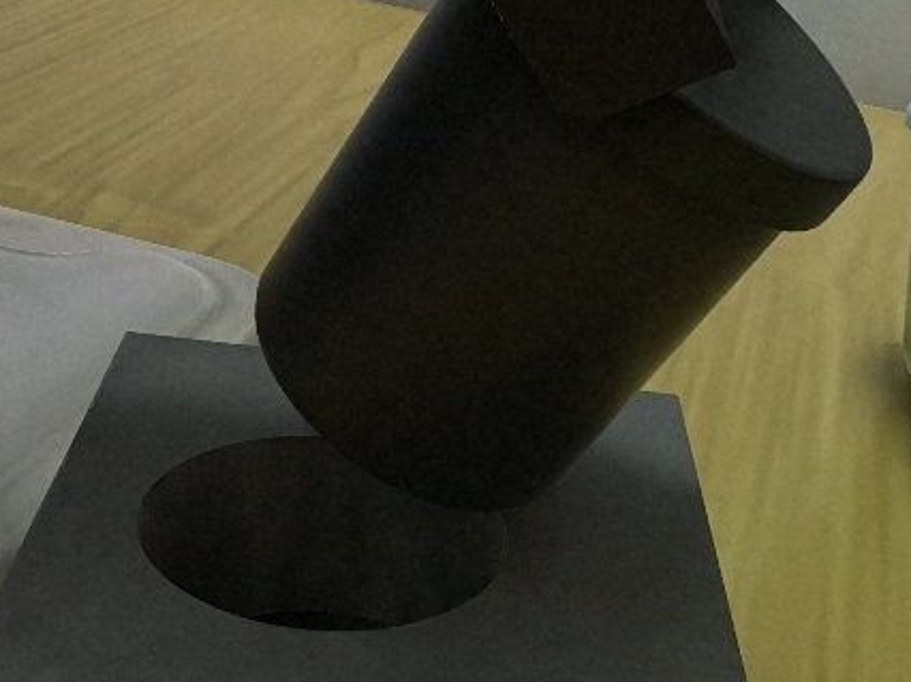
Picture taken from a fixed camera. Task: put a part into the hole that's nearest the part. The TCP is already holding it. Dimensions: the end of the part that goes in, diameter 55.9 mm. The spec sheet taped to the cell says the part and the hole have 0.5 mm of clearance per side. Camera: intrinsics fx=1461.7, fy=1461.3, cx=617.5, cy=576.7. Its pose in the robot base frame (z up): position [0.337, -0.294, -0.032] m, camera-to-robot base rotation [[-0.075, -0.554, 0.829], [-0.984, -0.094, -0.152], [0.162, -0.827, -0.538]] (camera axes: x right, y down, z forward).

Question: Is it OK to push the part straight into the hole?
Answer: Not yet. Swing the part's rear end 25° left and 12° to the far side, pivoting on its leading end. Move the part 11 mm left and 14 mm to the near side. Then slide it straight in.
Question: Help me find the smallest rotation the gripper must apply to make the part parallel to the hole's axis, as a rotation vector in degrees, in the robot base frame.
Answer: [-26, 11, 0]
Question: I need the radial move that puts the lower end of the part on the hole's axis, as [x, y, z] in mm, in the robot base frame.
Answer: [-14.6, 10.8, 0.0]
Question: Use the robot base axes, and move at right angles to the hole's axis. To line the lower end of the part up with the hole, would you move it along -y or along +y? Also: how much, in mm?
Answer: +y, 11 mm
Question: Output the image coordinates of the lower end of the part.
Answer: (411, 381)
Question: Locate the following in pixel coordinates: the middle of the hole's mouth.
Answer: (327, 523)
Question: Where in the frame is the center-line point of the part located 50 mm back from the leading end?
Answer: (591, 144)
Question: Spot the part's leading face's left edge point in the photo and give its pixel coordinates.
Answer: (251, 303)
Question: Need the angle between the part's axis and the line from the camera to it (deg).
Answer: 56°
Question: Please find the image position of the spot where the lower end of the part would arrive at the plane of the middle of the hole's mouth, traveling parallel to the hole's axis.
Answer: (401, 484)
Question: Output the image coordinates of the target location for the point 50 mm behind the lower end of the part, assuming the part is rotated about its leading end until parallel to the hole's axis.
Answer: (441, 61)
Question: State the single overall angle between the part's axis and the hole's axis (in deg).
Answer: 28°
